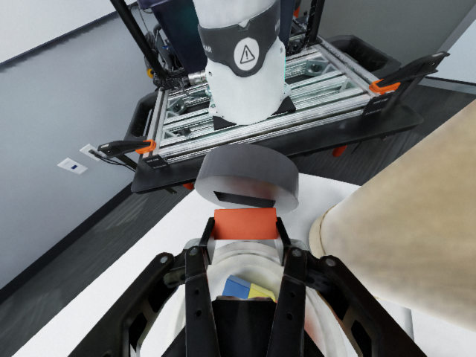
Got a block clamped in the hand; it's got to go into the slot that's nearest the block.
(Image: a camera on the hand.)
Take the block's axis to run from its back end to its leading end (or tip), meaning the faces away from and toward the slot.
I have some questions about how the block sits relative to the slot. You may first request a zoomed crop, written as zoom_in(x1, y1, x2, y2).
zoom_in(180, 150, 310, 280)
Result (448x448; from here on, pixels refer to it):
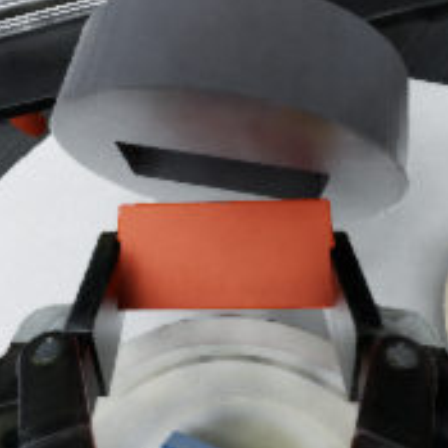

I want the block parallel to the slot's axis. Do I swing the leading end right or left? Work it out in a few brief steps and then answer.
Leading end at (223, 206)
20 mm back along its center line: (226, 276)
If it were straight, that would be at (211, 274)
The difference has a component of 14.5 px right
At about 3.49 px/mm, that's 14.5 / 3.49 = 4.2 mm
Its back end leans asin(4.2 / 20) = 12° that way, so its leading end points left
Answer: Right

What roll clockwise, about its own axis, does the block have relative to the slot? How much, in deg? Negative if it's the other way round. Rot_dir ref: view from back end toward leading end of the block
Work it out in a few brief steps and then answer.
Across its leading end, its midline runs from (128, 208) to (322, 203)
Matched to the slot, that would run from (128, 209) to (322, 203)
So it's rolled about 1° clockwise
Answer: 1

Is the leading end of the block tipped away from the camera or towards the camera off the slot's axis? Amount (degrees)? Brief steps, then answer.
If it were straight, the block would be seen about 75° from end-on
It's seen about 84° from end-on
Its back end leans 84 - 75 = 9° away from the camera, so its leading end points towards the camera
Answer: Towards, 9°
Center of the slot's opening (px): (220, 174)
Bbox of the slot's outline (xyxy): [113, 140, 331, 205]
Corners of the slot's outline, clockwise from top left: (113, 140), (331, 174), (317, 205), (134, 175)
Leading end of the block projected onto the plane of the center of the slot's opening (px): (228, 178)
